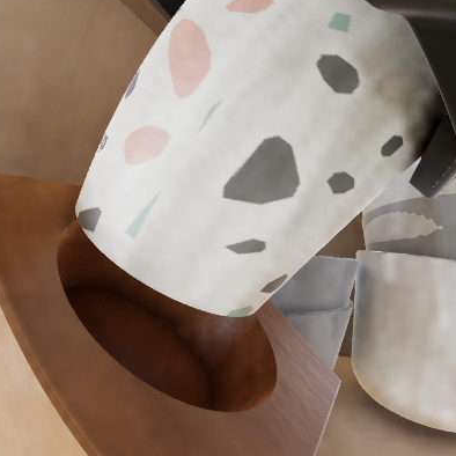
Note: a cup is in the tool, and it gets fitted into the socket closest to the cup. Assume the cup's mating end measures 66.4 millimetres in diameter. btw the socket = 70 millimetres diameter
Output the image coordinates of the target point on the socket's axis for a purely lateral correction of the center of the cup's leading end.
(194, 281)

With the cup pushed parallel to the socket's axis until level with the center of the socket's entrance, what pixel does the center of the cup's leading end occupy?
(161, 261)

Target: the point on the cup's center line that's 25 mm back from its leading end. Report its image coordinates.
(224, 172)

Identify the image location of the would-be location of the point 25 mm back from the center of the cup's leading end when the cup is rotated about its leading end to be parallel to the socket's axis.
(231, 178)

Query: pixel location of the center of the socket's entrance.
(181, 297)

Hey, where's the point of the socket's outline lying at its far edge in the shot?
(205, 259)

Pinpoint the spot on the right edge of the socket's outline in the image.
(277, 371)

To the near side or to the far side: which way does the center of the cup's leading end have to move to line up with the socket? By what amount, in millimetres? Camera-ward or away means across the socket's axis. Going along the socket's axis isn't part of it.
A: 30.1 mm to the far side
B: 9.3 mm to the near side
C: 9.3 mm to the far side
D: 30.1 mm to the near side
B

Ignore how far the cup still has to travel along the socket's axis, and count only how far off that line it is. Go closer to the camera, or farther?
Closer.

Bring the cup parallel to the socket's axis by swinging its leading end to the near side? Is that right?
no

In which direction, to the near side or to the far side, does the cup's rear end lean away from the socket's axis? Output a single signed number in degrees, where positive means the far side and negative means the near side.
+2

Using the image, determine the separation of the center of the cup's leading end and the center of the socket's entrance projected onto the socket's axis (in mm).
5.9

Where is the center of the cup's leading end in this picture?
(172, 246)

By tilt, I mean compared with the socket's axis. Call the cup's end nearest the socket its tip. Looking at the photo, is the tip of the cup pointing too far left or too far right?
It's pointing too far right.

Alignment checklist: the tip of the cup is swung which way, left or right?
right

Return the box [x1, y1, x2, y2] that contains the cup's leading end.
[74, 192, 257, 319]

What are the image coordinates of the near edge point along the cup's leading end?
(134, 280)
